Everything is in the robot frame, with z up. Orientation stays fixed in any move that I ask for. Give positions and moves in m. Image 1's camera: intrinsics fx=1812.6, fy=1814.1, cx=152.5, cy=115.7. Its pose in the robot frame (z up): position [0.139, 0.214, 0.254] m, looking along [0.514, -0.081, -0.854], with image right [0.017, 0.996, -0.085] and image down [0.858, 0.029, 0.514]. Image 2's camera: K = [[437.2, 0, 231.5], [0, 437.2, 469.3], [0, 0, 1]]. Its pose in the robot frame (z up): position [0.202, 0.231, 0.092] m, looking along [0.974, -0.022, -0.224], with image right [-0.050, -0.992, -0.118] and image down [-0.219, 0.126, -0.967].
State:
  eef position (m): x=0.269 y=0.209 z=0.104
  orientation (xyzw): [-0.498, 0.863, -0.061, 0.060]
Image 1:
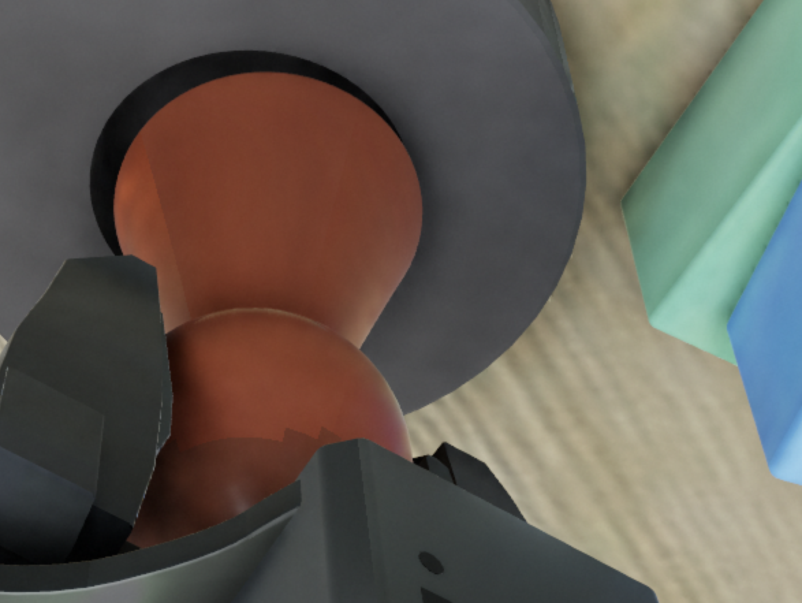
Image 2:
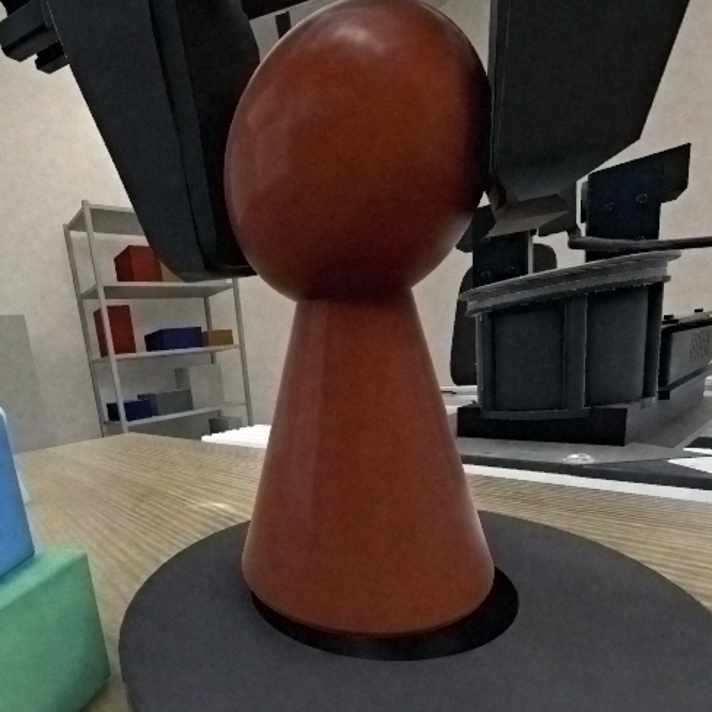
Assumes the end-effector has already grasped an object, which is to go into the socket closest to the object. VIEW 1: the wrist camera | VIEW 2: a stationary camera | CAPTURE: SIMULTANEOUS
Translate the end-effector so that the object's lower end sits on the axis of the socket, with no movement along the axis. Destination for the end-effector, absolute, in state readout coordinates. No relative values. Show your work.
Now at x=0.269 y=0.209 z=0.104
Move by x=0.000 y=-0.002 z=0.000
x: 0.269 + 0.000 = 0.269
y: 0.209 - 0.002 = 0.207
z: 0.104 + 0.000 = 0.104
So: x=0.269 y=0.207 z=0.104
